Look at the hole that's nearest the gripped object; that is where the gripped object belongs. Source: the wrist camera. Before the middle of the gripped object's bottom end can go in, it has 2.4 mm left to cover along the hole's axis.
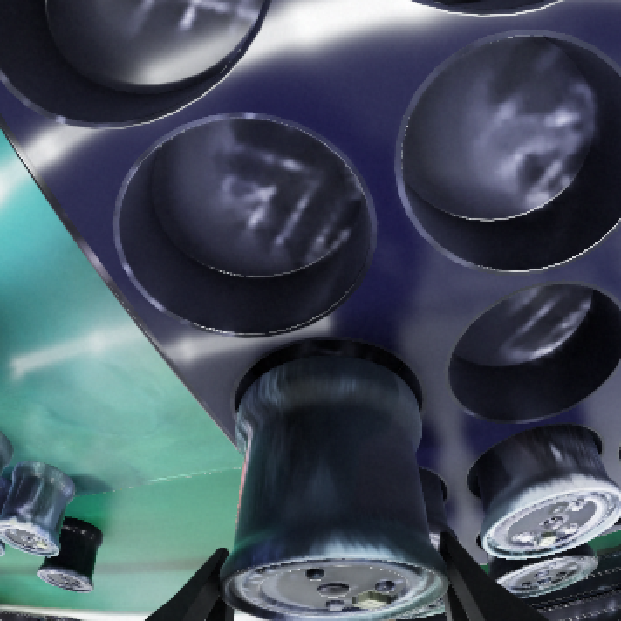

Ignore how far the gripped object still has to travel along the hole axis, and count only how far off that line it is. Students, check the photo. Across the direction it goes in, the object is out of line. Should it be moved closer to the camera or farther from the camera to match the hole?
Closer
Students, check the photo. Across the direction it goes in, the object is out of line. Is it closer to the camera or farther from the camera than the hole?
Farther
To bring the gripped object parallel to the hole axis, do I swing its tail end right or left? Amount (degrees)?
0.6 deg left
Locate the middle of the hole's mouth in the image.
x=328, y=409
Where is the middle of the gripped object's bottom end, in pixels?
x=328, y=419
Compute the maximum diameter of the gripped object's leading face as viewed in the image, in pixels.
179
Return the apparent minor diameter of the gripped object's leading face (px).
114
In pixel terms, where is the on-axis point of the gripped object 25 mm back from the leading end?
x=330, y=473
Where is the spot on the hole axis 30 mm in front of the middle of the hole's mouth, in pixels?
x=330, y=474
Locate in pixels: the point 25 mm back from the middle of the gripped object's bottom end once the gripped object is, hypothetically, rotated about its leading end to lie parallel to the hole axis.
x=329, y=473
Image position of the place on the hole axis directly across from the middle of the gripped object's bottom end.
x=329, y=413
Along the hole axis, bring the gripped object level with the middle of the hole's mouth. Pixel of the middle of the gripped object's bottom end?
x=328, y=414
